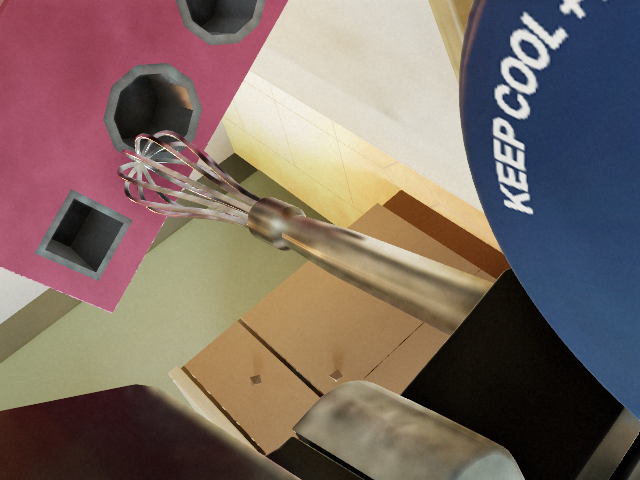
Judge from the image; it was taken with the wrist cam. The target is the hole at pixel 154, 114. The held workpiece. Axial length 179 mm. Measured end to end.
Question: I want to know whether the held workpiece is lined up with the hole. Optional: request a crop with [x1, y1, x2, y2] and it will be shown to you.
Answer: [0, 0, 360, 360]
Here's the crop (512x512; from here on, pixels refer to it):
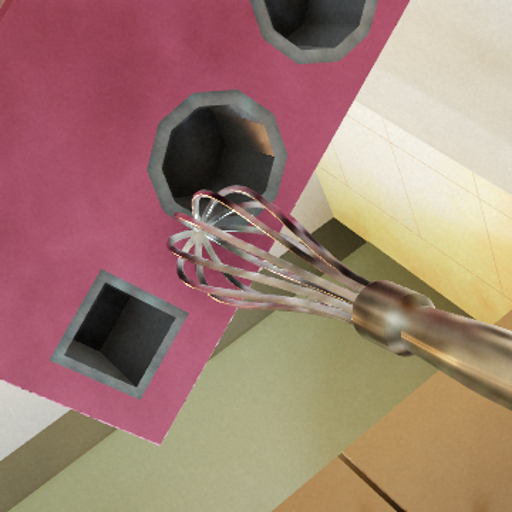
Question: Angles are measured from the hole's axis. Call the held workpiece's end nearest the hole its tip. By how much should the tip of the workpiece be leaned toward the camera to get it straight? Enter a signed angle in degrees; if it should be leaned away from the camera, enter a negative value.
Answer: -5°
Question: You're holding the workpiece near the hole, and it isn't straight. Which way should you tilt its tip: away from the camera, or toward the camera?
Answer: away
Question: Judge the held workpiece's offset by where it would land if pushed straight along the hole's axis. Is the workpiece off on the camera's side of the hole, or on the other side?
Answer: the camera's side
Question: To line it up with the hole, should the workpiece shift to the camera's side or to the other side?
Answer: the other side
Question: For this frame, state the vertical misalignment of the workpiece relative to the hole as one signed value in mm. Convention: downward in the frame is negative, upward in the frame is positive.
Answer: -12.6 mm
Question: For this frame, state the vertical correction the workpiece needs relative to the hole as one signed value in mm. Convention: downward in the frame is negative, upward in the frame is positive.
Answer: +12.6 mm
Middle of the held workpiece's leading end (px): [199, 230]
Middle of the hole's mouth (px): [219, 162]
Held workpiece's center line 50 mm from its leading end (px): [355, 300]
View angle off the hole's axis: 22 degrees
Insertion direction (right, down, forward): [-0.54, -0.25, 0.80]
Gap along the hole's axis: 15.7 mm
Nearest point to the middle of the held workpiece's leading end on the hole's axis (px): [252, 172]
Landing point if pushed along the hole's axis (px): [170, 215]
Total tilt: 5 degrees
